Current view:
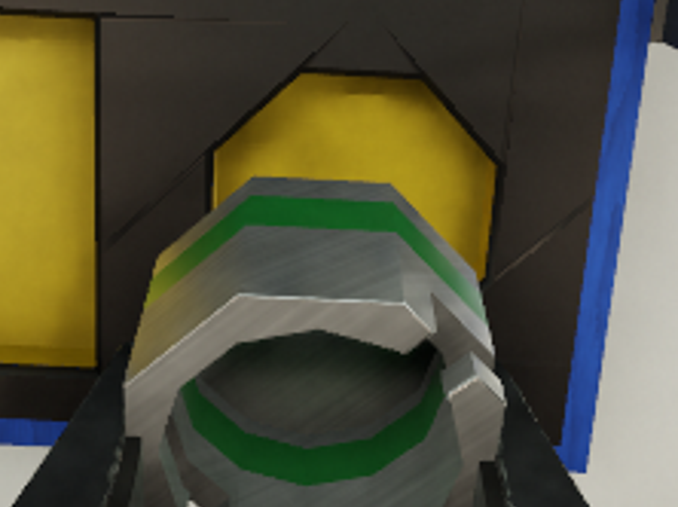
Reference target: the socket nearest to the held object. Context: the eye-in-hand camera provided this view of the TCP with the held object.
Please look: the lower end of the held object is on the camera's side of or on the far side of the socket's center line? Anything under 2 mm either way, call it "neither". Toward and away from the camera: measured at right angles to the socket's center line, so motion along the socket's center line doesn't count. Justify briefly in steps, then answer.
Leading end at x=313, y=319, socket at x=350, y=219
Gap along the axis ≈ 27.0 mm
Pushed straight in, it lands at x=312, y=258
Its miss has a component of 37.4 px away from the camera
Scale that way ≈ 6.16 px/mm
Offset = 37.4 / 6.16 = 6.1 mm
So: Far side
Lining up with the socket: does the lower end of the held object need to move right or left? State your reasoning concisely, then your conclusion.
Leading end at x=313, y=319, socket at x=350, y=219
Gap along the axis ≈ 27.0 mm
Pushed straight in, it lands at x=312, y=258
Its miss has a component of 40.0 px left
Scale that way ≈ 6.43 px/mm
Offset = 40.0 / 6.43 = 6.2 mm
So: Right
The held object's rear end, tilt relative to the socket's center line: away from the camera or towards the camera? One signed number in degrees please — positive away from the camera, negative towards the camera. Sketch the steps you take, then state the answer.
If it were straight, the held object would be seen about 21° from end-on
It's seen about 31° from end-on
Its rear end leans 31 - 21 = 10° away from the camera, so its leading end points towards the camera
So: 10
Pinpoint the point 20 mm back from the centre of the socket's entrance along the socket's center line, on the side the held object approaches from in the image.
x=355, y=257
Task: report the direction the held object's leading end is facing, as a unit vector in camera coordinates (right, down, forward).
[0.02, -0.49, 0.87]
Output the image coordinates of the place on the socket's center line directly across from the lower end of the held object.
x=357, y=273
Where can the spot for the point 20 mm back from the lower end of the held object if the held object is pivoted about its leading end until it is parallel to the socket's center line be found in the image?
x=314, y=379
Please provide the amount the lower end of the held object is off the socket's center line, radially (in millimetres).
8.7
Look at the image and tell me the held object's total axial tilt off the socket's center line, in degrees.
11
